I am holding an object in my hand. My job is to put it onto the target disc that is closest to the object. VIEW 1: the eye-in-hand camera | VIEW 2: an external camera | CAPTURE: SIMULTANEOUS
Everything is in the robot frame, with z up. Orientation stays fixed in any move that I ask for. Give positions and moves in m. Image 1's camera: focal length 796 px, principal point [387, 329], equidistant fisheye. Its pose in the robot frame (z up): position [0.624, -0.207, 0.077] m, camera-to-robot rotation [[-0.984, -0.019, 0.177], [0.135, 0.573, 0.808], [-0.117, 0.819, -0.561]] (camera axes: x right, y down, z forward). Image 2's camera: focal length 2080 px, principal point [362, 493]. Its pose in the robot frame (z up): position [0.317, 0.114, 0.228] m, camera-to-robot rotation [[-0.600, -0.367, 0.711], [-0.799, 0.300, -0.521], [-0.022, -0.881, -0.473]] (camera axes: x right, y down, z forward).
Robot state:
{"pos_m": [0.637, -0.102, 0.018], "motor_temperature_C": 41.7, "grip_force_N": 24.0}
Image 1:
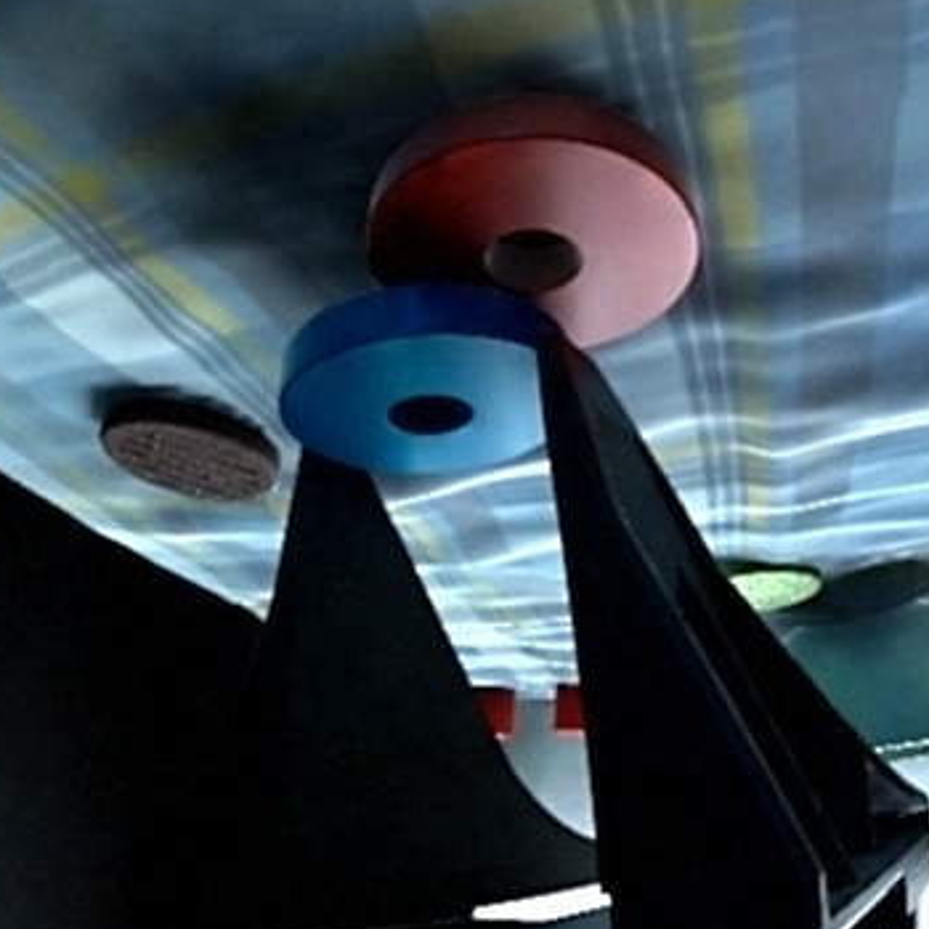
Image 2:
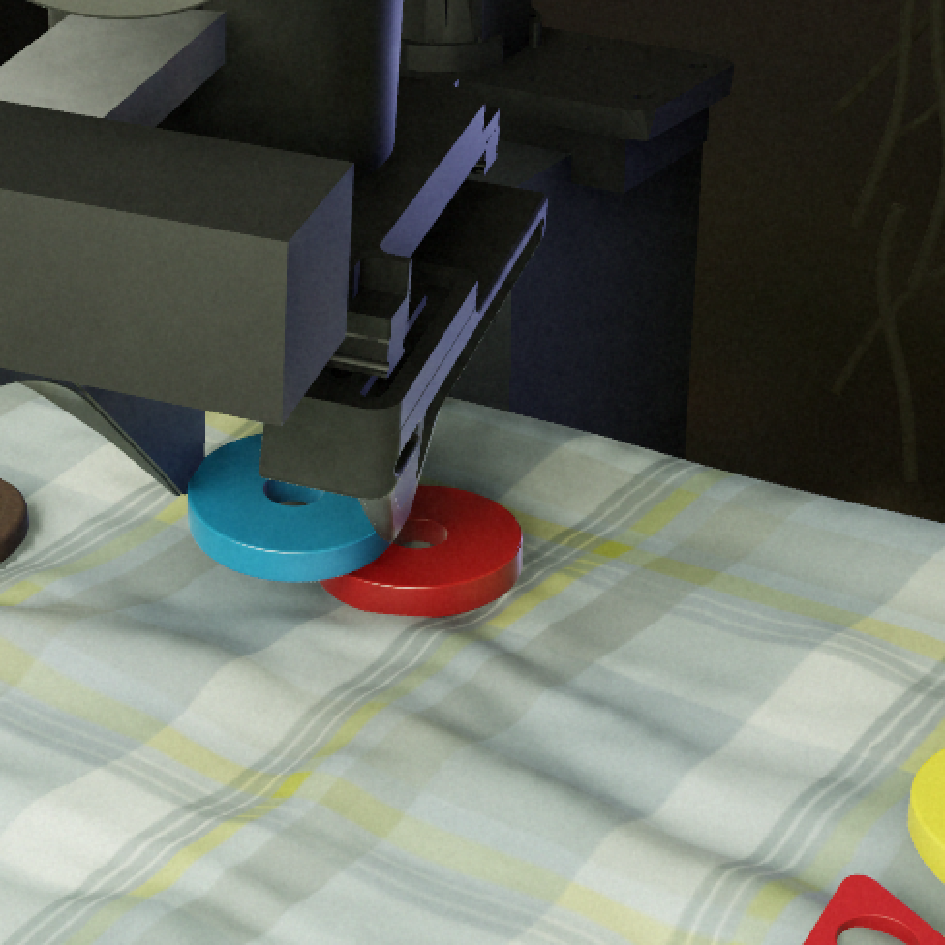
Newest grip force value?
24.0 N

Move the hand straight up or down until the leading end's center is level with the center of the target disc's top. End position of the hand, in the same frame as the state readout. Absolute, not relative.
[0.637, -0.102, 0.014]
